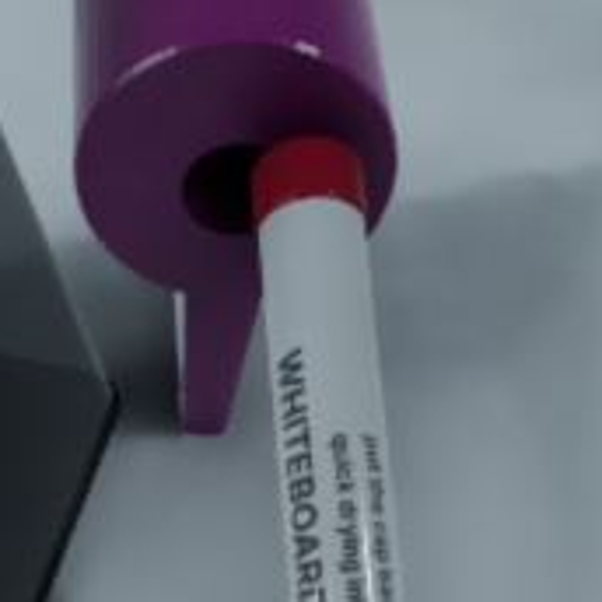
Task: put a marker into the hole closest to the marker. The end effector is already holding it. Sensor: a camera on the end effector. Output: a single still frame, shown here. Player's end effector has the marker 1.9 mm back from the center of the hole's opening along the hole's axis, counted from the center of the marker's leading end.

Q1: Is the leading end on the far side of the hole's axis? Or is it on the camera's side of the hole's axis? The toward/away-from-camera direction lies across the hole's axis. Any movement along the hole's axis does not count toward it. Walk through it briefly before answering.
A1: Leading end at (305, 172), hole at (238, 192)
Gap along the axis ≈ 1.9 mm
Pushed straight in, it lands at (303, 160)
Its miss has a component of 23.1 px towards the camera
Scale that way ≈ 6.67 px/mm
Offset = 23.1 / 6.67 = 3.5 mm
Answer: camera's side
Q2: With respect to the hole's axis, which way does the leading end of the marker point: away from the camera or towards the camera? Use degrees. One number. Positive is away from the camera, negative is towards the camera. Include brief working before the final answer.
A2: If it were straight, the marker would be seen about 44° from end-on
It's seen about 54° from end-on
Its tail end leans 54 - 44 = 10° away from the camera, so its leading end points towards the camera
Answer: -10
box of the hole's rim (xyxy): [180, 143, 295, 235]
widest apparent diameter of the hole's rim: 115 px
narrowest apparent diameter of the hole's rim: 91 px
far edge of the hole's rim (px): (245, 234)
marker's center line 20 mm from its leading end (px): (320, 331)
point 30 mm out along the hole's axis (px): (257, 401)
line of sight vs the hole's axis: 44°
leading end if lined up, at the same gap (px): (239, 204)
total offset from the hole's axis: 9.0 mm
